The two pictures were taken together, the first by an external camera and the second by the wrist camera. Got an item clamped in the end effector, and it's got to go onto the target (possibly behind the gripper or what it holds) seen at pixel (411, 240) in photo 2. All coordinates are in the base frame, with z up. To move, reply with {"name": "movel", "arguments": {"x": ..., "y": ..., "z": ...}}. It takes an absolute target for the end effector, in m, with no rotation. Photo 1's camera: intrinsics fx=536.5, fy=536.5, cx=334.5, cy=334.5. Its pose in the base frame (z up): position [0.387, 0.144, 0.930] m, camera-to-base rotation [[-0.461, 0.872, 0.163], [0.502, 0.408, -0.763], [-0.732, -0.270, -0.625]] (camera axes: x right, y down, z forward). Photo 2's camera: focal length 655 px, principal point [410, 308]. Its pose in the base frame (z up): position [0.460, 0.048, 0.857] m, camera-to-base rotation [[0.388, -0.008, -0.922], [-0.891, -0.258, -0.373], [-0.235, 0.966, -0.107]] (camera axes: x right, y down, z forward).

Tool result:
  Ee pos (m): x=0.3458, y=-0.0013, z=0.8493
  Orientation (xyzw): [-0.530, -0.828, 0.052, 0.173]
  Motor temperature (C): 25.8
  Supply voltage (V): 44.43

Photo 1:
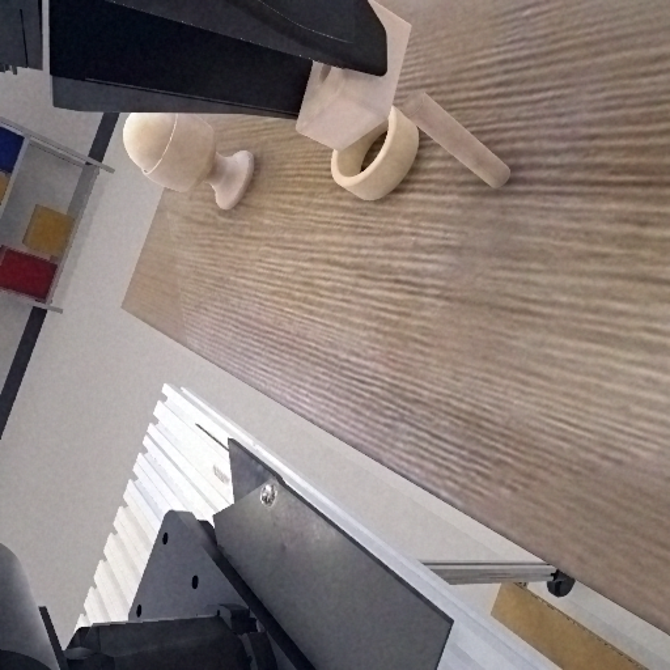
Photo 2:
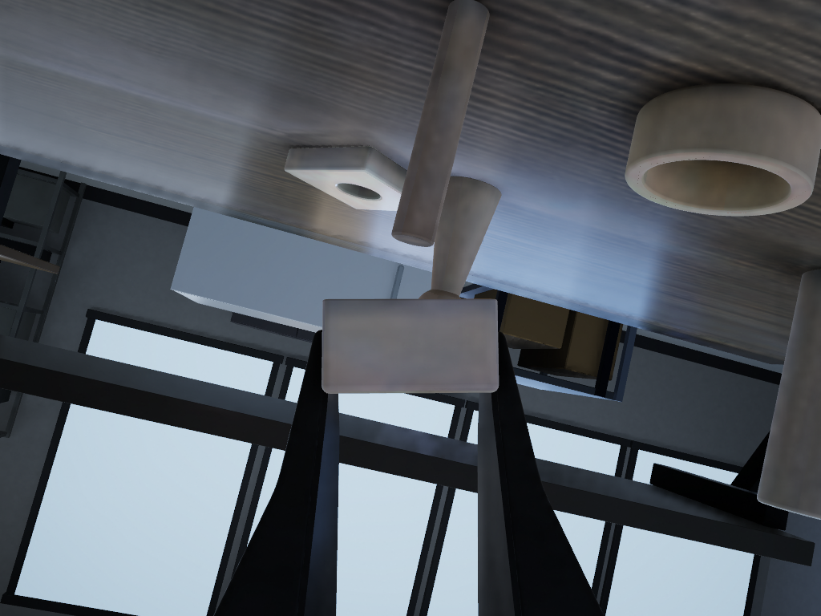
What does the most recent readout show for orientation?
[-0.530, -0.828, 0.052, 0.173]

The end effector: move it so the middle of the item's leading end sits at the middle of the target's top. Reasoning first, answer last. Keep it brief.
Now at x=0.3458, y=-0.0013, z=0.8493
Move by x=-0.0052, y=0.0008, z=-0.0134
x: 0.3458 - 0.0052 = 0.3406
y: -0.0013 + 0.0008 = -0.0005
z: 0.8493 - 0.0134 = 0.8359
Final answer: {"name": "movel", "arguments": {"x": 0.3406, "y": -0.0005, "z": 0.8359}}

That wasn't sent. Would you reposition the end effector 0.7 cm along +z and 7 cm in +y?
{"name": "movel", "arguments": {"x": 0.3458, "y": 0.0687, "z": 0.8563}}
